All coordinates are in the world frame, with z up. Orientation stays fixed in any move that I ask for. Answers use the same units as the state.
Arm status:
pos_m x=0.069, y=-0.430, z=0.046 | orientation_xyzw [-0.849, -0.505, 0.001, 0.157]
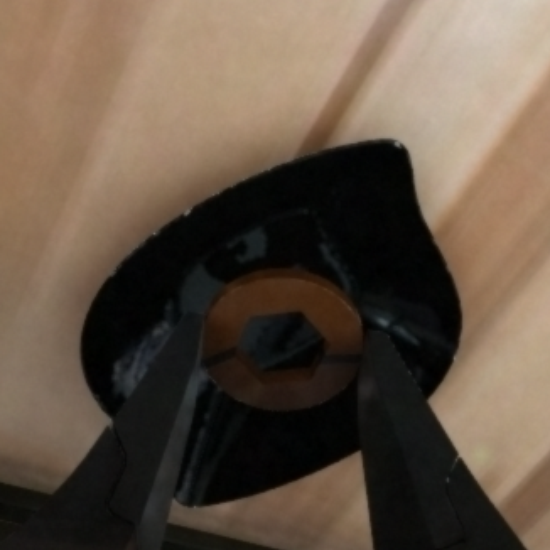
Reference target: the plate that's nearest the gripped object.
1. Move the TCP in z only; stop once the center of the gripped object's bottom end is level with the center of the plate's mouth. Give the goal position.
x=0.069, y=-0.430, z=0.043
